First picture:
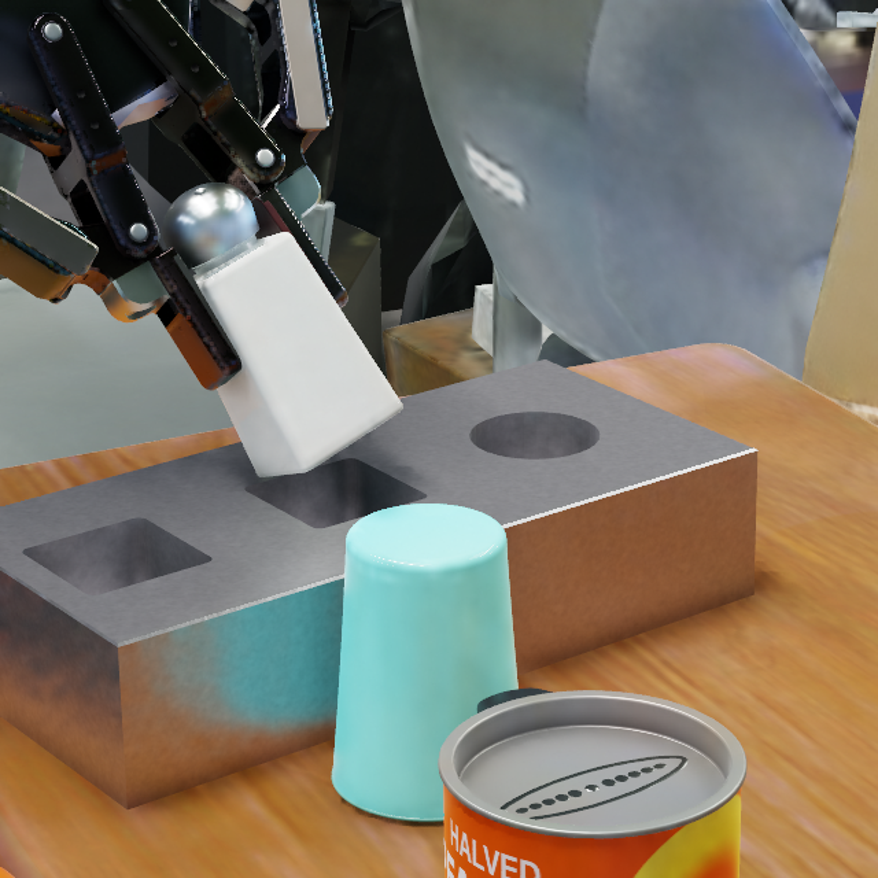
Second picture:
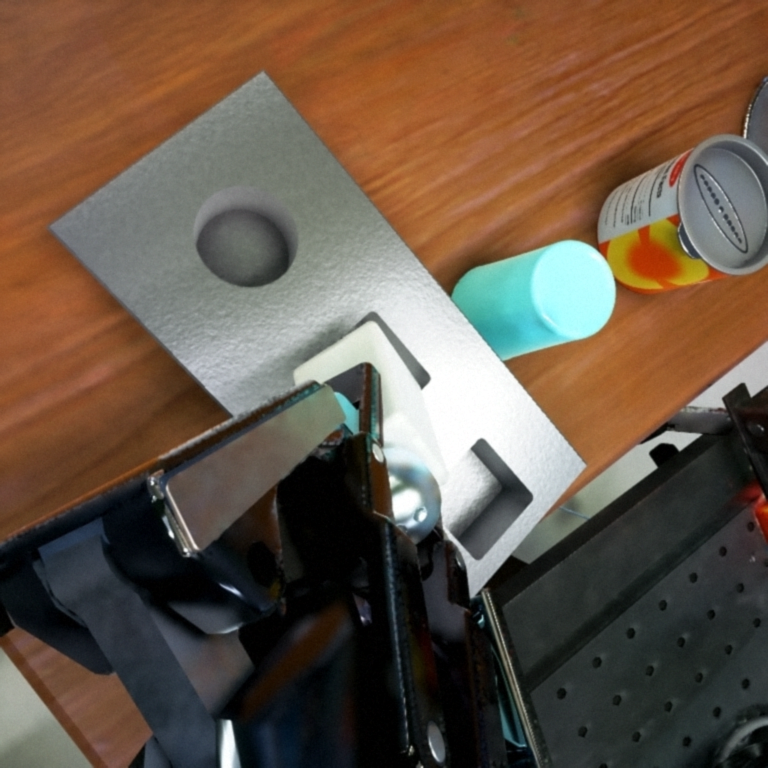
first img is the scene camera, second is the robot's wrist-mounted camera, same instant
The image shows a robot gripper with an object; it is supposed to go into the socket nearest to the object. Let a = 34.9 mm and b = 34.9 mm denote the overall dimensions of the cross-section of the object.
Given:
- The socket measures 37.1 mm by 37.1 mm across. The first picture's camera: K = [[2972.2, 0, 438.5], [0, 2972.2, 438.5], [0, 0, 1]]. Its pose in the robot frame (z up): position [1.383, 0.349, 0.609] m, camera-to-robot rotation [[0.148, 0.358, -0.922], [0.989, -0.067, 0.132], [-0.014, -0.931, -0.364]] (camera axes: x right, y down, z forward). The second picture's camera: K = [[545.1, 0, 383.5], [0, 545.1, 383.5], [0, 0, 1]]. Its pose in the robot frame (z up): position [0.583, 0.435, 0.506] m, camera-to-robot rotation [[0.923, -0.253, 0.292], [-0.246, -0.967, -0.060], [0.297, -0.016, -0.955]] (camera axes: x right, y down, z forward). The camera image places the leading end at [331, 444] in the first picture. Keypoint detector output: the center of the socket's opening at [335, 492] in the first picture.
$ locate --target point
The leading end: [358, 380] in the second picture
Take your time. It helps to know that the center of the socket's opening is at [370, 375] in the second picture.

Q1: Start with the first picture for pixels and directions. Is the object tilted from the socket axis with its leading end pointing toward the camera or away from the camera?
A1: toward
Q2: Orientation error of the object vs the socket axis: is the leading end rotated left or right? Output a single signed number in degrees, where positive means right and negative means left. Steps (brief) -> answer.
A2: Leading end at [331, 444]
50 mm back along its center line: [242, 284]
If it were straight, that would be at [326, 269]
The difference has a component of 85.2 px left
At about 3.73 px/mm, that's 85.2 / 3.73 = 22.8 mm
Its back end leans asin(22.8 / 50) = 27° that way, so its leading end points right
So: 27
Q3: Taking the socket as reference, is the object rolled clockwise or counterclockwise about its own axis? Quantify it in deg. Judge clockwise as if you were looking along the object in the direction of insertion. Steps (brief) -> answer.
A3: Across its leading end, its midline runs from [281, 476] to [381, 412]
Matched to the socket, that would run from [283, 476] to [379, 412]
So it's rolled about 4° clockwise
So: clockwise, 4°
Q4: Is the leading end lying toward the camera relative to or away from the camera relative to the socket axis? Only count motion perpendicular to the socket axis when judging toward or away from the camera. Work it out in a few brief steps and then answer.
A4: The first picture: leading end at [331, 444], socket at [335, 492]
The second picture: leading end at [358, 380], socket at [370, 375]
Let g be the gap along the axis, d the offset away from the first picture's camera, and s the offset to the right in the first picture
s ≈ -0.7 mm
In the first picture it looks 13.2 mm out along the axis: 0.92 g + 0.38 d = 13.2
In the second picture it looks -4.8 mm out along the axis: 0.28 g - 0.96 d - 0.04 s = -4.8
Solving: g = 11.0 mm, d = 8.2 mm
So: away
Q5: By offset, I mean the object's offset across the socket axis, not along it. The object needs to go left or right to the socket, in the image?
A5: Right
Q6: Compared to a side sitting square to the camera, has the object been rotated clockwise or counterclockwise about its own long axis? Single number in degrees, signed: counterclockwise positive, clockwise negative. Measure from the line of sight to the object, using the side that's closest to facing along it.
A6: 22
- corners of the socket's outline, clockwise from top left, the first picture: [240, 488], [352, 456], [431, 496], [317, 530]
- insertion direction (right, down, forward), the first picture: [0.01, 0.93, 0.36]
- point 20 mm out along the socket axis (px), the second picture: [386, 374]
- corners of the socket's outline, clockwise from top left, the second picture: [303, 372], [373, 308], [433, 378], [368, 443]
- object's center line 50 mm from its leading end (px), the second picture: [379, 460]
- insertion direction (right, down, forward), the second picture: [-0.30, 0.02, 0.95]
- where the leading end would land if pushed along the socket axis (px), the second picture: [350, 380]
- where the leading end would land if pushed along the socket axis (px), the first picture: [332, 481]
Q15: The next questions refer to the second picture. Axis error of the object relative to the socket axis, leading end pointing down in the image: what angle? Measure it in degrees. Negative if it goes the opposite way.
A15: -28
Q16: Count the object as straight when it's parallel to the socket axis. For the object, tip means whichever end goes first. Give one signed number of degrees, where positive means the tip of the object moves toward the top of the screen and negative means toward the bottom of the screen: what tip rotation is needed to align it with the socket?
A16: -28
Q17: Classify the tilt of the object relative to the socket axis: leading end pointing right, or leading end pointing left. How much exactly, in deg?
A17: right, 6°
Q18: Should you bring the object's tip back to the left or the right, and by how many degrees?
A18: The left, 6°
